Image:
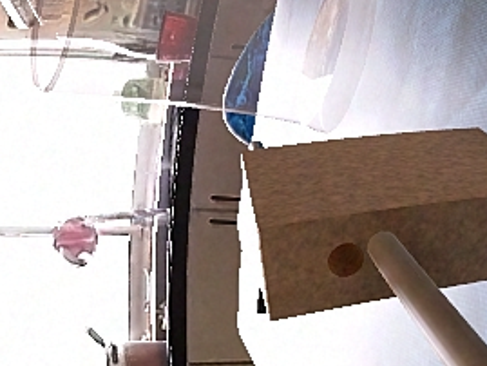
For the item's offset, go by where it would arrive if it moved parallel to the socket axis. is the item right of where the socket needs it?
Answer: yes

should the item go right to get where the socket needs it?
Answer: no

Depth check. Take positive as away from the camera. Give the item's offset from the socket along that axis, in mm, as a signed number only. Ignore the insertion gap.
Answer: -3.3

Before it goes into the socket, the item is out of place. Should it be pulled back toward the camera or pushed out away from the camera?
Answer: Pushed out

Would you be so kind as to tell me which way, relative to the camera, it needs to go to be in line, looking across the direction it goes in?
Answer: Away from the camera

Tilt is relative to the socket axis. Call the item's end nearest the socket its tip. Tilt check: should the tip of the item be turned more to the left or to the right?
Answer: right

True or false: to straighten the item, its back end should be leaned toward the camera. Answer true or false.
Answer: true
